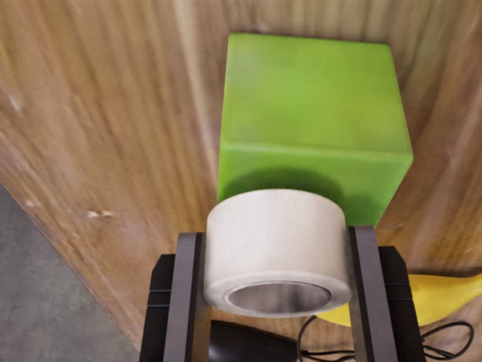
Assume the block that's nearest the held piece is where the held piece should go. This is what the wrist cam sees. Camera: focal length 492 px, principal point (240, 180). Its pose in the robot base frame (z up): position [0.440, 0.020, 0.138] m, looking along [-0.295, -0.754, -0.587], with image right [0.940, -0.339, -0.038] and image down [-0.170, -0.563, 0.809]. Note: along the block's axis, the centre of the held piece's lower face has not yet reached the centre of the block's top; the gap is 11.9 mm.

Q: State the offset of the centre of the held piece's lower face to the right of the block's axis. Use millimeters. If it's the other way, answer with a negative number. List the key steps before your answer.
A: Leading end at (275, 221), block at (302, 205)
Gap along the axis ≈ 11.9 mm
Pushed straight on, it lands at (275, 187)
Its miss has a component of 26.7 px to the left
Scale that way ≈ 3.21 px/mm
Offset = 26.7 / 3.21 = 8.3 mm
=> -8.3

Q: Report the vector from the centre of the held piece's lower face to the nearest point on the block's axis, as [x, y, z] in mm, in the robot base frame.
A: [5.5, -11.9, 0.0]

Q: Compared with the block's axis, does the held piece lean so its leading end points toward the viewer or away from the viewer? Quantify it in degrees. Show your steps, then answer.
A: Leading end at (275, 221)
20 mm back along its center line: (277, 288)
If it were straight, that would be at (275, 285)
The difference has a component of 3.1 px away from the viewer
At about 1.55 px/mm, that's 3.1 / 1.55 = 2.0 mm
Its tail end leans asin(2.0 / 20) = 6° that way, so its leading end points toward the viewer
=> Toward, 6°

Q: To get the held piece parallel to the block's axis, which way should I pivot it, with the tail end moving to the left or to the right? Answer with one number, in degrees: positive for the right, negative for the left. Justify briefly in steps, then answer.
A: Leading end at (275, 221)
20 mm back along its center line: (277, 288)
If it were straight, that would be at (275, 285)
The difference has a component of 1.2 px to the right
At about 3.72 px/mm, that's 1.2 / 3.72 = 0.3 mm
Its tail end leans asin(0.3 / 20) = 1° that way, so its leading end points to the left
=> -1

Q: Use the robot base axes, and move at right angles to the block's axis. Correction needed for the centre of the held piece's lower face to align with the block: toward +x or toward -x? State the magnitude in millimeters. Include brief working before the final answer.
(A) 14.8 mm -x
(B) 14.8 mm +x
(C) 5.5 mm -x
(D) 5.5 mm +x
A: Move to the right ≈ 8.3 mm, along [0.97, -0.25, 0.00]
Move away from the viewer ≈ 10.2 mm, along [-0.25, -0.97, 0.00]
x: 8.3 × 0.97 + 10.2 × -0.25 = 5.5 mm
=> D

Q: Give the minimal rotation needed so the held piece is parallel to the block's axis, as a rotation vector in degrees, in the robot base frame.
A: [-6, 1, 0]

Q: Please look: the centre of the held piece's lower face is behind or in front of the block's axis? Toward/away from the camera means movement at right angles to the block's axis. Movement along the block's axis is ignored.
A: In front

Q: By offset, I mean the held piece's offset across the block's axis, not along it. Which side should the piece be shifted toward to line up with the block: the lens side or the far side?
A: the far side

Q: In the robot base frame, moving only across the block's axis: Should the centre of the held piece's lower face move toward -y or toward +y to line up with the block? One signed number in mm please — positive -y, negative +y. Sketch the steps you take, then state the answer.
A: Move to the right ≈ 8.3 mm, along [0.97, -0.25, 0.00]
Move away from the viewer ≈ 10.2 mm, along [-0.25, -0.97, 0.00]
y: 8.3 × -0.25 + 10.2 × -0.97 = -12.0 mm
=> 12.0
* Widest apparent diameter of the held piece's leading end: 137 px
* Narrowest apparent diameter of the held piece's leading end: 60 px
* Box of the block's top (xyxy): [215, 145, 416, 250]
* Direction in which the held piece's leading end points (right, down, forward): [0.01, -0.86, 0.50]
